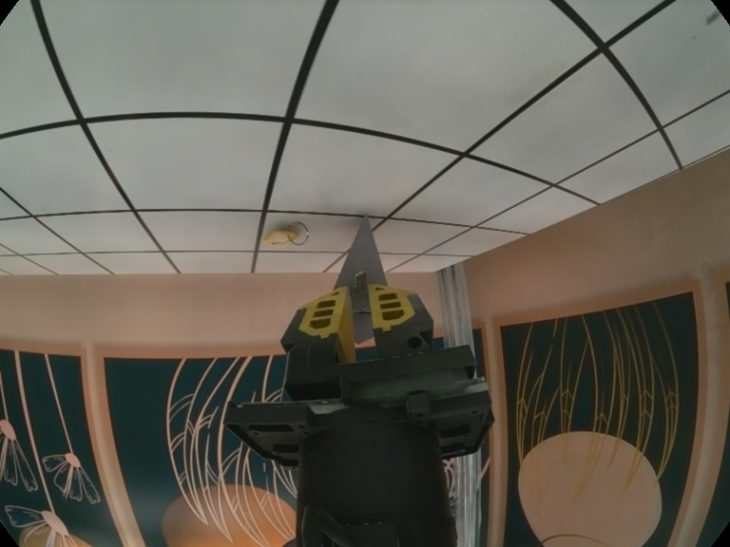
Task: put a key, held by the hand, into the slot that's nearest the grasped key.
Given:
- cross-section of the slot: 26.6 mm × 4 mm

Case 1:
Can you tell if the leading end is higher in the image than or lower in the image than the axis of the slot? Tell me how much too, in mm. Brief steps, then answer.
Leading end at (360, 310), slot at (360, 310)
Gap along the axis ≈ 4.7 mm
Pushed straight in, it lands at (360, 311)
Its miss has a component of 0.7 px down in the image
Scale that way ≈ 1.39 px/mm
Offset = 0.7 / 1.39 = 0.5 mm
Final answer: 0.5 mm lower
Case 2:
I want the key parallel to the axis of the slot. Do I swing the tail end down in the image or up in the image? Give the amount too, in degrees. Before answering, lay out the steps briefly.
Leading end at (360, 310)
50 mm back along its center line: (360, 274)
If it were straight, that would be at (361, 302)
The difference has a component of 28.8 px up in the image
At about 1.81 px/mm, that's 28.8 / 1.81 = 15.9 mm
Its tail end leans asin(15.9 / 50) = 19° that way, so its leading end points down in the image
Final answer: 19 deg down
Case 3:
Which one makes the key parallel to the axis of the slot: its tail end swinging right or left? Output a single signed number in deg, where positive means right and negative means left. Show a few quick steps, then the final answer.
Leading end at (360, 310)
50 mm back along its center line: (360, 274)
If it were straight, that would be at (361, 302)
The difference has a component of 1.8 px left
At about 1.84 px/mm, that's 1.8 / 1.84 = 1.0 mm
Its tail end leans asin(1.0 / 50) = 1° that way, so its leading end points right
Final answer: 1
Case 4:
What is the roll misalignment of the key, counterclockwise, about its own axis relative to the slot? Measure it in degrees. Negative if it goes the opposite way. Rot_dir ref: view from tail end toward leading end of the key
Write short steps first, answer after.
Across its leading end, its midline runs from (346, 313) to (374, 308)
Matched to the slot, that would run from (346, 310) to (375, 311)
So it's rolled about 14° counterclockwise
Final answer: 14
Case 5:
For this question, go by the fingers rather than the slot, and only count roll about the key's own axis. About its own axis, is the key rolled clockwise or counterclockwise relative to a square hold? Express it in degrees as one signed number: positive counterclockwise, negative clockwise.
5
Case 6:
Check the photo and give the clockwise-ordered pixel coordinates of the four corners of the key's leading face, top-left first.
(346, 311), (374, 306), (375, 309), (346, 314)
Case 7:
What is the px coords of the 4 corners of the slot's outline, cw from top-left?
(342, 306), (379, 308), (378, 314), (341, 312)
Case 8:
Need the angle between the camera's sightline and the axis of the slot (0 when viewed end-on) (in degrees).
5
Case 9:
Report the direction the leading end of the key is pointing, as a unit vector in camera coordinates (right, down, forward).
[-0.01, 0.51, 0.86]
